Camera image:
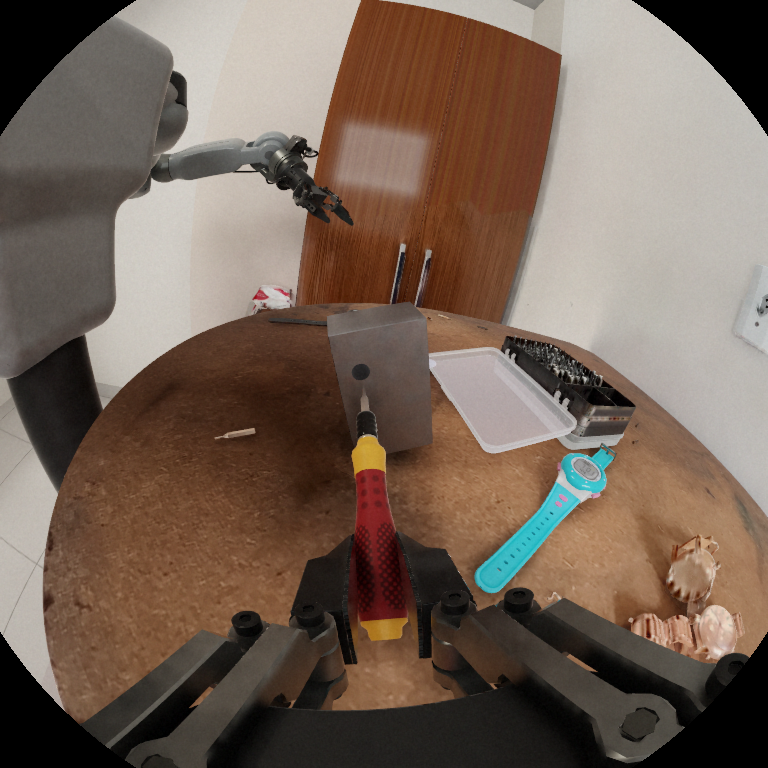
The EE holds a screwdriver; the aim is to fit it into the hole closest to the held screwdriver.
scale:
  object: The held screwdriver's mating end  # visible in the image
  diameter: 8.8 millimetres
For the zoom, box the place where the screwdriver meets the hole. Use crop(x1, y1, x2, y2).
crop(300, 340, 400, 440)
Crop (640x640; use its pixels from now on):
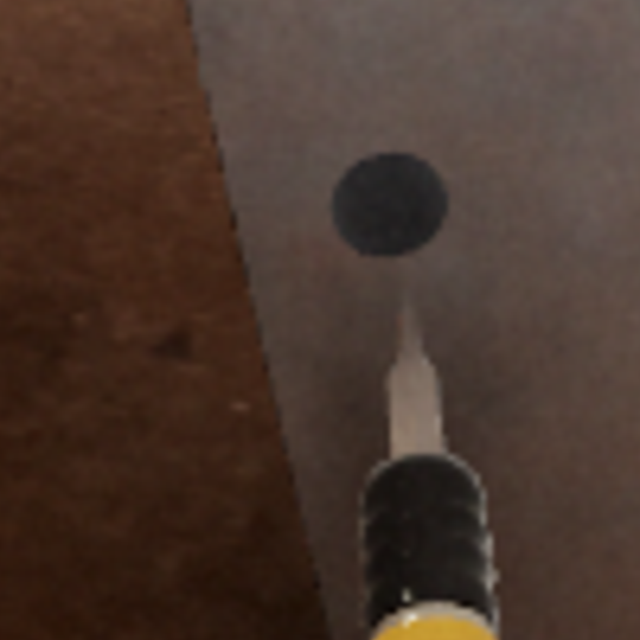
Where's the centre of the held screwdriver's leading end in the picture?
(407, 303)
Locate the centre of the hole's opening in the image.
(389, 205)
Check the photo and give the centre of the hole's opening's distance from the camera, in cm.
17.0 cm
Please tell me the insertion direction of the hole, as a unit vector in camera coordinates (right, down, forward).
[-0.18, -0.49, 0.85]
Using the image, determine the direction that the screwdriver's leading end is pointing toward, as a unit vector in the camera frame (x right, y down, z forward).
[-0.10, -0.70, 0.70]
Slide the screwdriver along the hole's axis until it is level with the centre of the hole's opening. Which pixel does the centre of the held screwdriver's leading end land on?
(405, 294)
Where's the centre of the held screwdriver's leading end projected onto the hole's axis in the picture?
(391, 214)
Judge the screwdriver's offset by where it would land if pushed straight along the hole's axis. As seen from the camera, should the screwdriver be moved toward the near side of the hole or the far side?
near
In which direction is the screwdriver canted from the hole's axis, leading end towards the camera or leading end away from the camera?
Towards
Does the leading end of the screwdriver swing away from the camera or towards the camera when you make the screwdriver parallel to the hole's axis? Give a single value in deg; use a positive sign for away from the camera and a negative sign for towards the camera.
14
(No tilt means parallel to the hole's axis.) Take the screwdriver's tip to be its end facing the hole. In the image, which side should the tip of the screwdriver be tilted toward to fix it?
Left
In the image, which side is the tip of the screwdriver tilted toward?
Right
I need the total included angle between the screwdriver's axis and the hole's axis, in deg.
16
